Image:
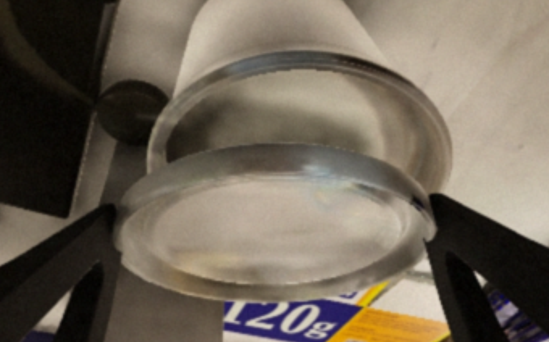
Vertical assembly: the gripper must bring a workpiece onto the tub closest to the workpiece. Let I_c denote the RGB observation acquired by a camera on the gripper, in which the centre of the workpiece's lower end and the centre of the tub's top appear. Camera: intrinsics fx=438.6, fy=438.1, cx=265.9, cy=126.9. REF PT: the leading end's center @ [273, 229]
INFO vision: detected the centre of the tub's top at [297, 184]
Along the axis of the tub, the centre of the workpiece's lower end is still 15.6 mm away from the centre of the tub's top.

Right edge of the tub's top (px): [450, 180]
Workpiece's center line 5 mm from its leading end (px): [273, 246]
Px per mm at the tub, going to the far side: 2.2
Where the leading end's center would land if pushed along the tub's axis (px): [273, 186]
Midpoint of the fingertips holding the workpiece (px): [272, 216]
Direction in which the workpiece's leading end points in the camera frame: [-0.02, -0.79, 0.62]
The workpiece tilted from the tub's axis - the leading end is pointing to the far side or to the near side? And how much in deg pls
10° to the near side
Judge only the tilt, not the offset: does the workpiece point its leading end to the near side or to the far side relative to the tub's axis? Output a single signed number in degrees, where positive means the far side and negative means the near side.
-10
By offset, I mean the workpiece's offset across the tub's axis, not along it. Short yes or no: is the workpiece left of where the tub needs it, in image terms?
Yes
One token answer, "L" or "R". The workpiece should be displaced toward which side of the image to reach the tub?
R
